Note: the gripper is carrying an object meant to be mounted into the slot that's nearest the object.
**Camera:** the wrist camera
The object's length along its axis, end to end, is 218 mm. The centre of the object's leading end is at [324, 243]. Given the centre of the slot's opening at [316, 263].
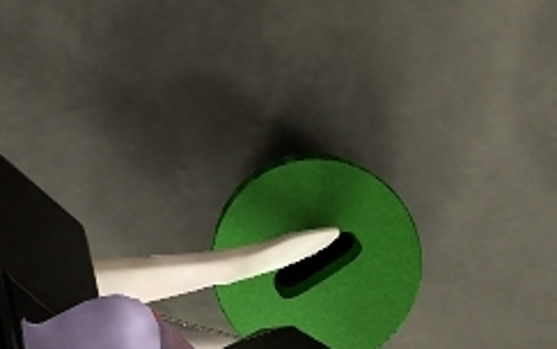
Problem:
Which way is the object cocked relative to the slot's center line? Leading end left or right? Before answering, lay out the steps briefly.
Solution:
Leading end at [324, 243]
50 mm back along its center line: [271, 253]
If it were straight, that would be at [330, 254]
The difference has a component of 59.2 px left
At about 5.55 px/mm, that's 59.2 / 5.55 = 10.7 mm
Its tail end leans asin(10.7 / 50) = 12° that way, so its leading end points right
Answer: right
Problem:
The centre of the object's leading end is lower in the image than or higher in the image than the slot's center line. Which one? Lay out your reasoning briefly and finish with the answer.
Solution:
Leading end at [324, 243], slot at [316, 263]
Gap along the axis ≈ 1.0 mm
Pushed straight in, it lands at [324, 242]
Its miss has a component of 20.4 px toward the top of the picture
Scale that way ≈ 4.75 px/mm
Offset = 20.4 / 4.75 = 4.3 mm
Answer: higher
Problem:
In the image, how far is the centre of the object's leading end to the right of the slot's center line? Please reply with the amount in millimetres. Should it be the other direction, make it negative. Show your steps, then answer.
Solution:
Leading end at [324, 243], slot at [316, 263]
Gap along the axis ≈ 1.0 mm
Pushed straight in, it lands at [324, 242]
Its miss has a component of 7.7 px right
Scale that way ≈ 4.75 px/mm
Offset = 7.7 / 4.75 = 1.6 mm
Answer: 1.6
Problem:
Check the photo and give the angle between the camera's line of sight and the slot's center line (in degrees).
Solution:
3 degrees
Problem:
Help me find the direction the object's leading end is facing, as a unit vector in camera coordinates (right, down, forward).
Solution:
[0.25, -0.05, 0.97]
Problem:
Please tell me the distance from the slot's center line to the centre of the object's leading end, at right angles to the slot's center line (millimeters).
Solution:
4.6 mm
